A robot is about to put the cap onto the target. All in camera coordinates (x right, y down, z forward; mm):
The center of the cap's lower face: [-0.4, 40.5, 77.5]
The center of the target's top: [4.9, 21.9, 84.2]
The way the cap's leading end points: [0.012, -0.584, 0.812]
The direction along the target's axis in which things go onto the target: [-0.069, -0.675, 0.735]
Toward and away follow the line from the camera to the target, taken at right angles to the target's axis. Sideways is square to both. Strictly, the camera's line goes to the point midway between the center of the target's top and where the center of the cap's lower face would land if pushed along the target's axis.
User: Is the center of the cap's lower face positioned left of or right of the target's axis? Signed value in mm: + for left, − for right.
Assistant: 7.1

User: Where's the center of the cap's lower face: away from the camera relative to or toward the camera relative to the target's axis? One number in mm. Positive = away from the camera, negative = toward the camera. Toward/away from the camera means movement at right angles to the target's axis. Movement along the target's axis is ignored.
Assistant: 8.7

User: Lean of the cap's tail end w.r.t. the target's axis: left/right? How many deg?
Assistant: left, 4°

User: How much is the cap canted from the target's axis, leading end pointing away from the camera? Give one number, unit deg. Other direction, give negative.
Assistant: 7
